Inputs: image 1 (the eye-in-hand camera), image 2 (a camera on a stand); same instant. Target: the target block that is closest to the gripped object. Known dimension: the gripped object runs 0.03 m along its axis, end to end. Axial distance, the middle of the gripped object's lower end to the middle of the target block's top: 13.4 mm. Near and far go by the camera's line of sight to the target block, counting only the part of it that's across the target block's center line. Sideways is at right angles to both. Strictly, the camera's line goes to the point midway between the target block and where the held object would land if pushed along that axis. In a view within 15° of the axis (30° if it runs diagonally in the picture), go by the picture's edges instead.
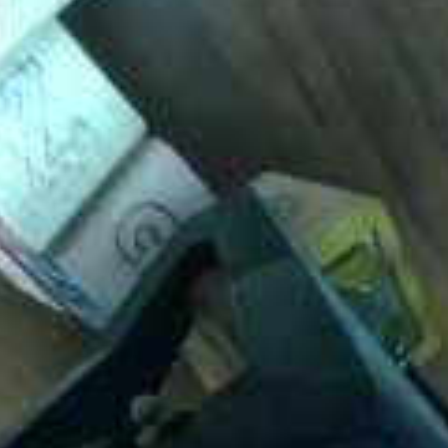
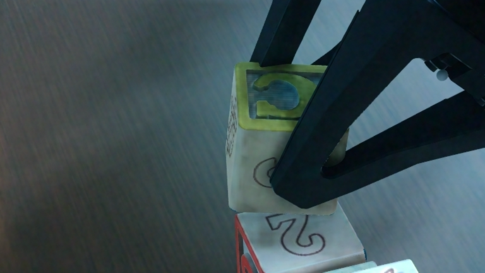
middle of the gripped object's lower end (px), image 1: (241, 283)
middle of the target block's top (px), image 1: (162, 254)
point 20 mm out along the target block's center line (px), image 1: (226, 275)
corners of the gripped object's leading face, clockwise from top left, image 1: (130, 263), (272, 165), (338, 299), (211, 397)
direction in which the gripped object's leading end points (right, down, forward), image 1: [-0.50, 0.00, 0.87]
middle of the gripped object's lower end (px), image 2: (279, 179)
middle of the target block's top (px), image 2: (299, 231)
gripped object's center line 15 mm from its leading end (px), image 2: (285, 138)
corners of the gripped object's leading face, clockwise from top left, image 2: (224, 143), (327, 148), (336, 216), (228, 212)
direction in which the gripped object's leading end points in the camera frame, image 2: [-0.09, 0.78, 0.62]
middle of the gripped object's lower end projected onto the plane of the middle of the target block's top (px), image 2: (280, 216)
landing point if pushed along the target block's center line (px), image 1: (198, 269)
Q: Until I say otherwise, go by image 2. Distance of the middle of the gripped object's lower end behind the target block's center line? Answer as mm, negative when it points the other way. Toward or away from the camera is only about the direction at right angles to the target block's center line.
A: +6.9
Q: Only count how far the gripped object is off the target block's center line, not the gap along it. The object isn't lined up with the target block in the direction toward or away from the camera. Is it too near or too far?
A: Too far
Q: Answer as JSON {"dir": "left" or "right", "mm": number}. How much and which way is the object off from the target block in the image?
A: {"dir": "left", "mm": 5.2}
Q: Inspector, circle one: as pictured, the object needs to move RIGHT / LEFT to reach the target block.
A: Right
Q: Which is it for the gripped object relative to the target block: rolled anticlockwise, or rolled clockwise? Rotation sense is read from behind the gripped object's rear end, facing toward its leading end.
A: clockwise
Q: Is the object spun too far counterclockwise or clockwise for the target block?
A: Clockwise
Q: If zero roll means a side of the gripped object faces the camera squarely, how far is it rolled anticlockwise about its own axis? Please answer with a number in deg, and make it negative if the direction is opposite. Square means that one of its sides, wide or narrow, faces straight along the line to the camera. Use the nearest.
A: +8
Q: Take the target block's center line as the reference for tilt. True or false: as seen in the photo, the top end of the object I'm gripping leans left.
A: False
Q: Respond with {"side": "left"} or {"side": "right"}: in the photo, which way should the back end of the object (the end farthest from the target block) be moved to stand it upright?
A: {"side": "left"}
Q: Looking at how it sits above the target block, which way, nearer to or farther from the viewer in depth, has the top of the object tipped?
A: Toward the viewer
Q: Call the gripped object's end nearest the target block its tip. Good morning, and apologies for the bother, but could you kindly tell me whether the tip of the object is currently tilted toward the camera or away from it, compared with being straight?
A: Away
